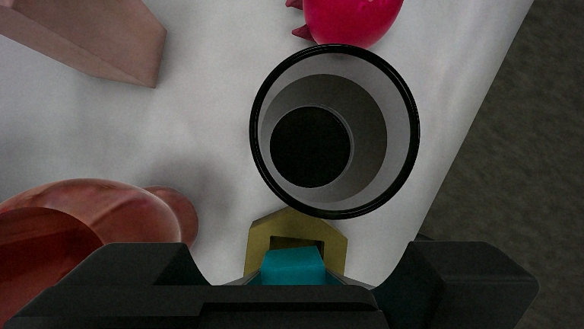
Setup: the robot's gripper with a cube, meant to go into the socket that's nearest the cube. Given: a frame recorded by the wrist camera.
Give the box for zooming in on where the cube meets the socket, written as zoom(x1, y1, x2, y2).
zoom(220, 209, 340, 329)
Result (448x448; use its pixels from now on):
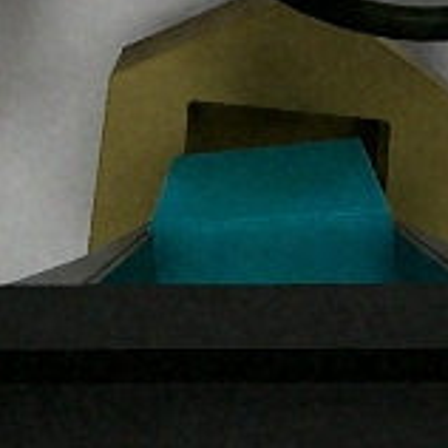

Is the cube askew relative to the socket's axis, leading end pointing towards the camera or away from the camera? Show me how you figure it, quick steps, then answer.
If it were straight, the cube would be seen about 28° from end-on
It's seen about 24° from end-on
Its rear end leans 28 - 24 = 4° towards the camera, so its leading end points away from the camera
Answer: Away

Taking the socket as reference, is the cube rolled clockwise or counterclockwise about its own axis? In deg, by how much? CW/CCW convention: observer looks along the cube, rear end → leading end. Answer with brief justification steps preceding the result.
Across its leading end, its midline runs from [178, 243] to [376, 222]
Matched to the socket, that would run from [179, 222] to [376, 243]
So it's rolled about 12° counterclockwise
Answer: Counterclockwise, 12°

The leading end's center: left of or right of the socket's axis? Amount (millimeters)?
Left, 2.3 mm

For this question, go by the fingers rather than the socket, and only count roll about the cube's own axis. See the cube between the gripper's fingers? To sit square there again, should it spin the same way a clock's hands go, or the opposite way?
It should spin the same way as a clock's hands, by 5°.

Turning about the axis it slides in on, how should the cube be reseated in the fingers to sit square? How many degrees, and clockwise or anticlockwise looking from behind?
5 degrees clockwise

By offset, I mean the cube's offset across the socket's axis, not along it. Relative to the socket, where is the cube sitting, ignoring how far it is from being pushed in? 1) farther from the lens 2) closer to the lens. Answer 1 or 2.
1

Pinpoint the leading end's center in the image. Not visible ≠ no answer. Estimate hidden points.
[278, 232]

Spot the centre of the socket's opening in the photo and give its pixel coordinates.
[283, 204]

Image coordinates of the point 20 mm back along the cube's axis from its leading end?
[283, 277]

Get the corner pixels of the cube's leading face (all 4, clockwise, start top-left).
[172, 153], [368, 134], [384, 311], [184, 333]

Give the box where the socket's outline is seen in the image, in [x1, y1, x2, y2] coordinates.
[165, 99, 399, 307]

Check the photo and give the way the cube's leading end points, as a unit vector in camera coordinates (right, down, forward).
[-0.04, 0.08, 1.00]

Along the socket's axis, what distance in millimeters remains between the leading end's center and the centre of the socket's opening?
3.4 mm

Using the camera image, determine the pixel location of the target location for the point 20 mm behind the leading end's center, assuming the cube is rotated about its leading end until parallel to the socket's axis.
[285, 284]

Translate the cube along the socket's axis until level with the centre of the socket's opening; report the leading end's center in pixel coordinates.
[277, 225]
